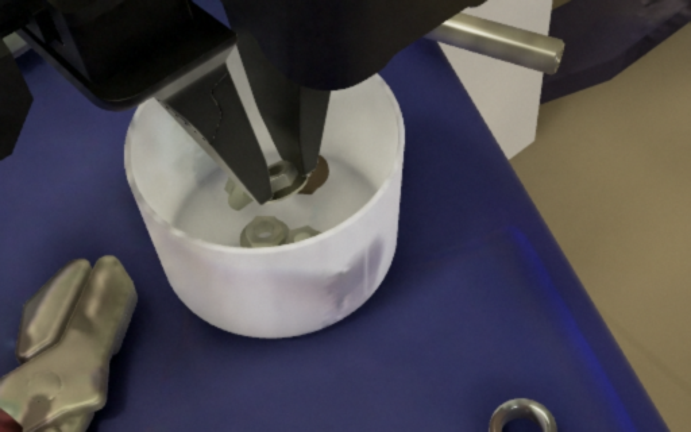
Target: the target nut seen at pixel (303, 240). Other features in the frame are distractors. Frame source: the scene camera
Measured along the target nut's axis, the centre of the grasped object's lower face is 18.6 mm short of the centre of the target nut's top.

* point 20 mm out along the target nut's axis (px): [297, 195]

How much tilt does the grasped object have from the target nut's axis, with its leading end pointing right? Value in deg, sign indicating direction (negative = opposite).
16

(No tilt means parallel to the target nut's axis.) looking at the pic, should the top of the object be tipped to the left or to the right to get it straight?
right
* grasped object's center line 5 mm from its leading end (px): [275, 171]

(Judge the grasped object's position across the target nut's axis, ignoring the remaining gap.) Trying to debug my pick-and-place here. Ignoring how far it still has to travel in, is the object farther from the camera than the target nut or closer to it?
Farther
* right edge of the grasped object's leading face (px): [308, 177]
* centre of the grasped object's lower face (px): [283, 187]
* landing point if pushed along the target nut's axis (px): [289, 229]

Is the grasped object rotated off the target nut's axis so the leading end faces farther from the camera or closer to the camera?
closer

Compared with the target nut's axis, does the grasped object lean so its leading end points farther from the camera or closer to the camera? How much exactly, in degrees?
closer, 28°
